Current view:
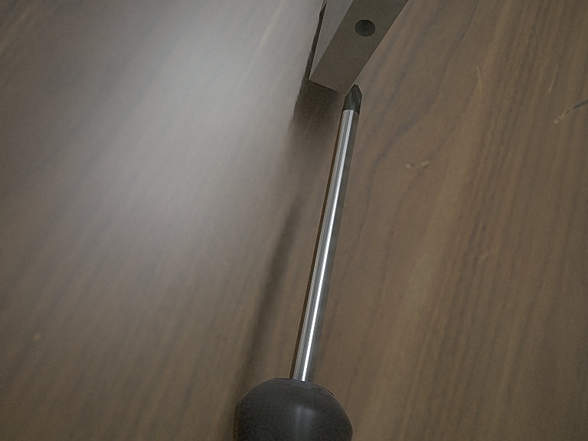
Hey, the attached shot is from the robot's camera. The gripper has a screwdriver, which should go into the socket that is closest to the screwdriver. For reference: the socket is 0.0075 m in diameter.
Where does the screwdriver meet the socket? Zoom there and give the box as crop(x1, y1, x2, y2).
crop(290, 10, 440, 160)
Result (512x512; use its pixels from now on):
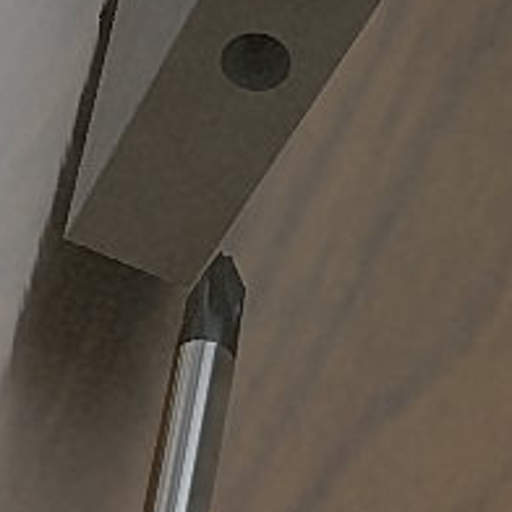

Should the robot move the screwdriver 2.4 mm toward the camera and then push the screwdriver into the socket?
Yes. It's already straight, so go ahead.

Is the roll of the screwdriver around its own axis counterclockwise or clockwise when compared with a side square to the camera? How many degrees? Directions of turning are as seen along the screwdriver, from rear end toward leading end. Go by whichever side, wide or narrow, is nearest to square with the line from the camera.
clockwise, 18°

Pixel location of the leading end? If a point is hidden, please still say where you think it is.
(223, 258)

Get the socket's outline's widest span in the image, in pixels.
70 px

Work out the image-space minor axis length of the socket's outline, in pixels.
58 px

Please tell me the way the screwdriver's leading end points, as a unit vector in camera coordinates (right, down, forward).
[0.19, -0.84, 0.51]

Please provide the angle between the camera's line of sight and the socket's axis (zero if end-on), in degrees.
39°

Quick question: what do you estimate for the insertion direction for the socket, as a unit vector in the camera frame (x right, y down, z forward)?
[0.18, -0.84, 0.50]

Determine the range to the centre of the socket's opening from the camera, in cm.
20.6 cm

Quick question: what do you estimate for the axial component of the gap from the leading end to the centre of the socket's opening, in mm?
26.3 mm

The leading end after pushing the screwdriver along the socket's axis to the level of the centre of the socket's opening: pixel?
(253, 80)

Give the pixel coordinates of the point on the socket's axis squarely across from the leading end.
(225, 240)
